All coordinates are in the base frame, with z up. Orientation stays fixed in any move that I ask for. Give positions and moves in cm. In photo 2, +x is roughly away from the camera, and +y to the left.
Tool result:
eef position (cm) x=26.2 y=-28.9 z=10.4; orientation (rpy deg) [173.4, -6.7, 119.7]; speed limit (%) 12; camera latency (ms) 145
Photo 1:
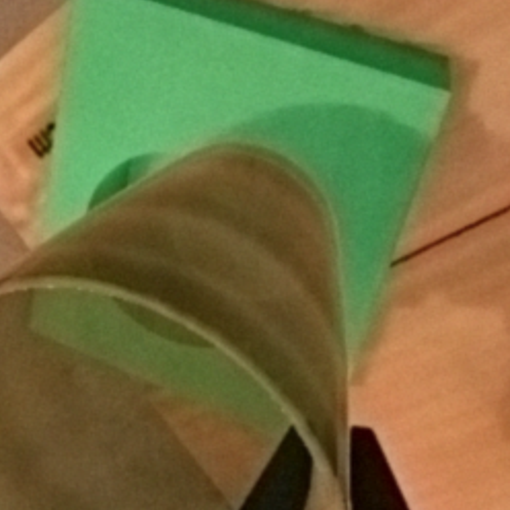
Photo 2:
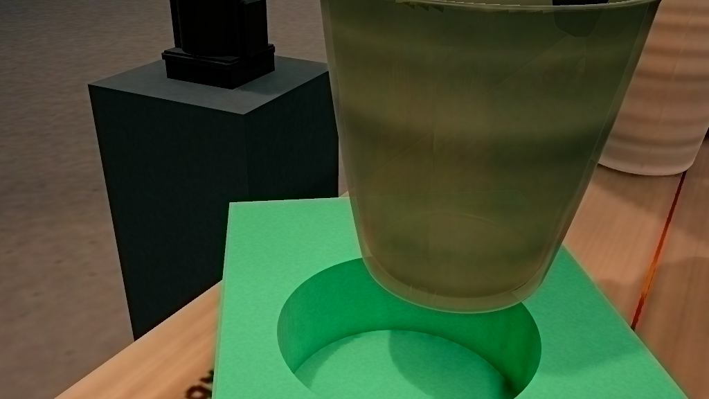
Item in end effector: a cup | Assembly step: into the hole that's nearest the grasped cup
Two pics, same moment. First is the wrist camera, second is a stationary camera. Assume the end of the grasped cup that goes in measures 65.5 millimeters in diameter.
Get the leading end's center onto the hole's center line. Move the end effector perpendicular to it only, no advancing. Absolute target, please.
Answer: x=23.6 y=-27.8 z=10.4
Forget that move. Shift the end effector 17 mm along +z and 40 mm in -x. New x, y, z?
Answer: x=22.2 y=-28.9 z=12.1
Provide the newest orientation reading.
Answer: [173.4, -6.7, 119.7]
